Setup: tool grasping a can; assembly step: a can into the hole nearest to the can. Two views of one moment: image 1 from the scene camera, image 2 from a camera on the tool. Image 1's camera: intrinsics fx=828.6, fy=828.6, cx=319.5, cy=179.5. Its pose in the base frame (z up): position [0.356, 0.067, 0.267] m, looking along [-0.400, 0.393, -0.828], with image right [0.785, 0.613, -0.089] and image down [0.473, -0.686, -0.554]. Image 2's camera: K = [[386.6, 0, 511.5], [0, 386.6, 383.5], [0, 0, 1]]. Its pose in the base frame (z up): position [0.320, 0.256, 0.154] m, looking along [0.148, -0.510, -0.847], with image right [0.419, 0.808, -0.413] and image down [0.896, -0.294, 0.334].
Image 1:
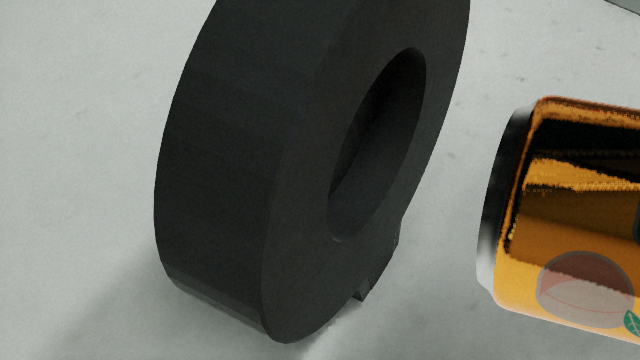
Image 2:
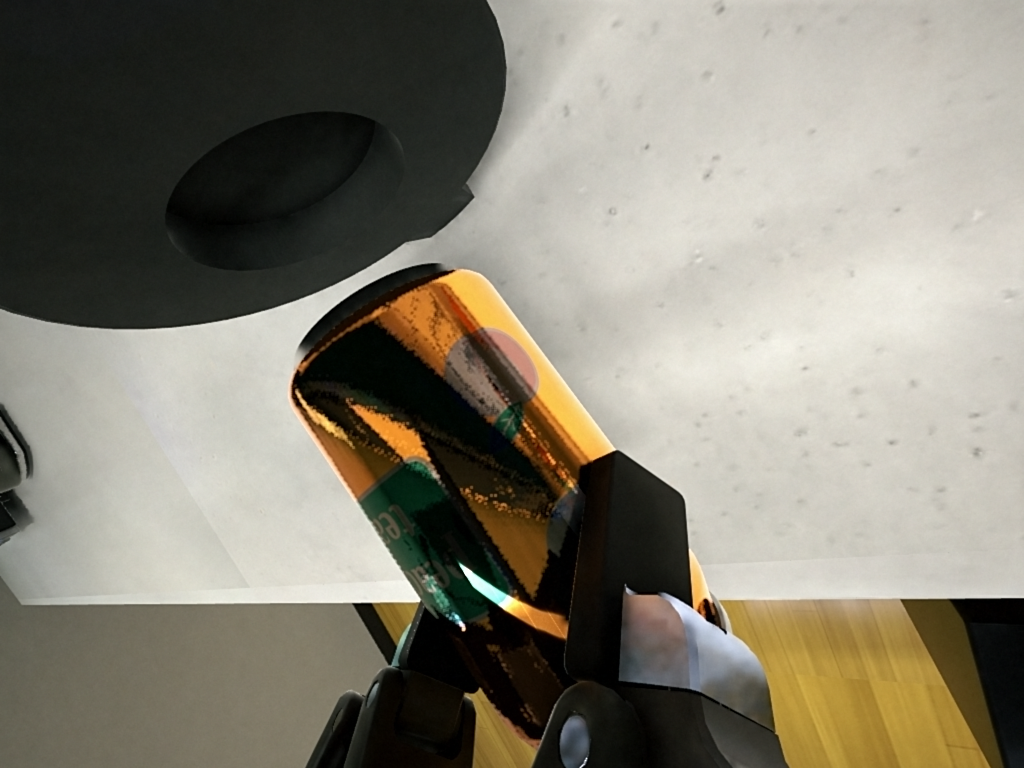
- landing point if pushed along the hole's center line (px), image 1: (380, 146)

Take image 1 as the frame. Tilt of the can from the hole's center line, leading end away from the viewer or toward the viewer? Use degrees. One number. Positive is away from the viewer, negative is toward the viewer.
0

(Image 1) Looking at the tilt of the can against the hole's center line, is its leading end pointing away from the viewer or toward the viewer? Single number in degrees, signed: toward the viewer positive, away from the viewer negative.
0
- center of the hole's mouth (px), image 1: (379, 146)
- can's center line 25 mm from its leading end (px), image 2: (438, 402)
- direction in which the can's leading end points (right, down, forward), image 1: [-0.91, -0.21, 0.35]
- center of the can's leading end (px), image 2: (384, 325)
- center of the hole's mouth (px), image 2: (303, 205)
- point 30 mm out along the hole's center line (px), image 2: (368, 307)

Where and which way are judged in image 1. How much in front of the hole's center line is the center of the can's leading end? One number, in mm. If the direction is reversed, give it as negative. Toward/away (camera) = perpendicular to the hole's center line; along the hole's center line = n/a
-1.1

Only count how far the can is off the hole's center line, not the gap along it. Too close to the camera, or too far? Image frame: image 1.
Too far.
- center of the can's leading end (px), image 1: (499, 195)

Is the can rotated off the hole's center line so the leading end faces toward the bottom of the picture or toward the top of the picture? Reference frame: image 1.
down

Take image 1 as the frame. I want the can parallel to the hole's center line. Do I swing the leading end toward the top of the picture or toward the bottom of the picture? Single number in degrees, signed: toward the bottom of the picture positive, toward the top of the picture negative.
-10
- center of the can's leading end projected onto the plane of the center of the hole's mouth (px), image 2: (307, 204)
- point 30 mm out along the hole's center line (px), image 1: (477, 187)
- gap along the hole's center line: 36.0 mm
